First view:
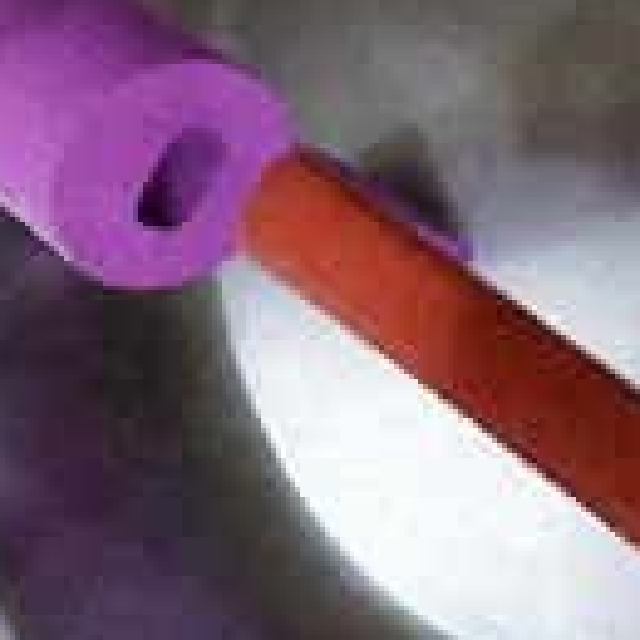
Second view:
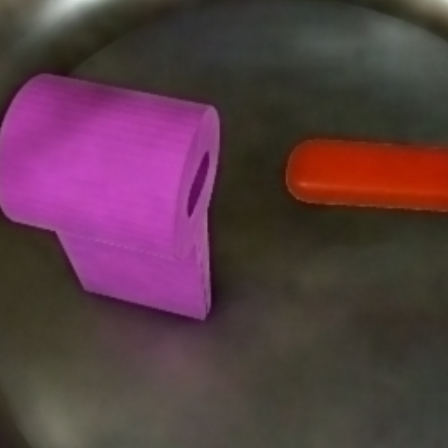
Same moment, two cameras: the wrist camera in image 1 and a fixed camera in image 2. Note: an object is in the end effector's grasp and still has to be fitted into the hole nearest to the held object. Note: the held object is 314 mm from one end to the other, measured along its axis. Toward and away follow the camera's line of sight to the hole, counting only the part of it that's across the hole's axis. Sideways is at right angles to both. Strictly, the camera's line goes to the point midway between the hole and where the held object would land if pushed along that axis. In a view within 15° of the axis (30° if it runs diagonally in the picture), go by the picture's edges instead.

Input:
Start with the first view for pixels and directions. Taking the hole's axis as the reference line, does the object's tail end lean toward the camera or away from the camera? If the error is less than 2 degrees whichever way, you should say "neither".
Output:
toward
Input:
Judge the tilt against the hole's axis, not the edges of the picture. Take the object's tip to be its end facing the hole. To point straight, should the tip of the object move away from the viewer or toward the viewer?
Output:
toward
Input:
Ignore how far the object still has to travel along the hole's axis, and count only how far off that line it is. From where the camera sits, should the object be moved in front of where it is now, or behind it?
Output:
behind
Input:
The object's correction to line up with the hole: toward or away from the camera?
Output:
Away
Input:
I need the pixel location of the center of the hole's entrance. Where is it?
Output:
(182, 178)
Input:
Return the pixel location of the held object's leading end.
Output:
(264, 194)
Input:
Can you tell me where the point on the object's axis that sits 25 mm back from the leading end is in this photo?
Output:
(359, 263)
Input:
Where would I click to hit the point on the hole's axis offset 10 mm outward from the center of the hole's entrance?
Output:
(221, 207)
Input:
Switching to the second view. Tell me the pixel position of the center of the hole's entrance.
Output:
(198, 183)
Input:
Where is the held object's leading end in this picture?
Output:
(288, 168)
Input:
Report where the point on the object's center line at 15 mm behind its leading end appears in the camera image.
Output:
(350, 173)
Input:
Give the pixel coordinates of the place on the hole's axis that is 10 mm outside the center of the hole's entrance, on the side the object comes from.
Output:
(237, 192)
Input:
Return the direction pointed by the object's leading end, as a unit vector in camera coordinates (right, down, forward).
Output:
[-0.96, -0.07, 0.27]
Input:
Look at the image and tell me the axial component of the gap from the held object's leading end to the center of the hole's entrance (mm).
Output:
21
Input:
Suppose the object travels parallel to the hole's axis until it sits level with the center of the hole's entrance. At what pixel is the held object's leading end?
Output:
(205, 151)
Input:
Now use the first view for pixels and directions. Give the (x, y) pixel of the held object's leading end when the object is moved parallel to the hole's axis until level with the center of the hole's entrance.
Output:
(177, 132)
